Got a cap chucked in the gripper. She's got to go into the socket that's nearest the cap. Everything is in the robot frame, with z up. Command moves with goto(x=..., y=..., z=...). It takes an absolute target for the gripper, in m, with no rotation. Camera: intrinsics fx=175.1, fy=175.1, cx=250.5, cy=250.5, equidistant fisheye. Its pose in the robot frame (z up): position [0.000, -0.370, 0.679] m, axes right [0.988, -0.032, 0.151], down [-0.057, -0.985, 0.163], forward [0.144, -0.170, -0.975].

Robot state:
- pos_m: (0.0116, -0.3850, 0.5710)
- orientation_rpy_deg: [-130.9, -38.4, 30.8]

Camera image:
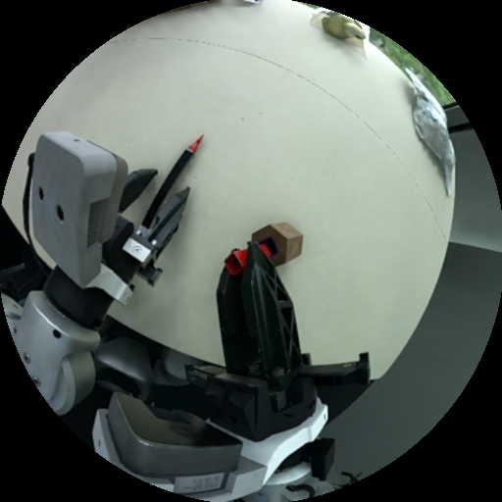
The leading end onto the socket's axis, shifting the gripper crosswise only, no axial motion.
goto(x=0.0112, y=-0.3824, z=0.5706)
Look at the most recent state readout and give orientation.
[-130.9, -38.4, 30.8]
